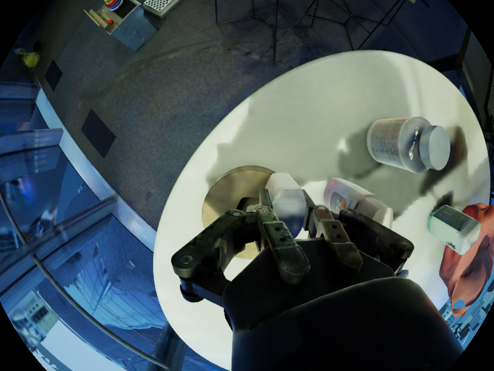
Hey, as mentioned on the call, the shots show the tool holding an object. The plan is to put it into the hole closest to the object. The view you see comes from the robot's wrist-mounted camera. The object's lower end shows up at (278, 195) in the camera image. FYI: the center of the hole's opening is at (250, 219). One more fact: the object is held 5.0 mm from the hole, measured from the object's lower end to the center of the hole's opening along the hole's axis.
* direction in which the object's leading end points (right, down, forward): [-0.02, -0.35, 0.94]
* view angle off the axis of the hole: 25 deg
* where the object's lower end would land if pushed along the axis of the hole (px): (278, 193)
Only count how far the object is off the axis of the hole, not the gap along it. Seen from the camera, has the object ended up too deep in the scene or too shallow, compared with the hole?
Too shallow
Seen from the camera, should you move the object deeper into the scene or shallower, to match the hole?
Deeper
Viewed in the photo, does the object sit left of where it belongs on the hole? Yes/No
No
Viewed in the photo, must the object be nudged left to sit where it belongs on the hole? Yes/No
Yes
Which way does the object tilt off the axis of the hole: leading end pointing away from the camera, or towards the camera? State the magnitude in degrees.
7 deg towards
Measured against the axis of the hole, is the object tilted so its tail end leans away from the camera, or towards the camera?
away
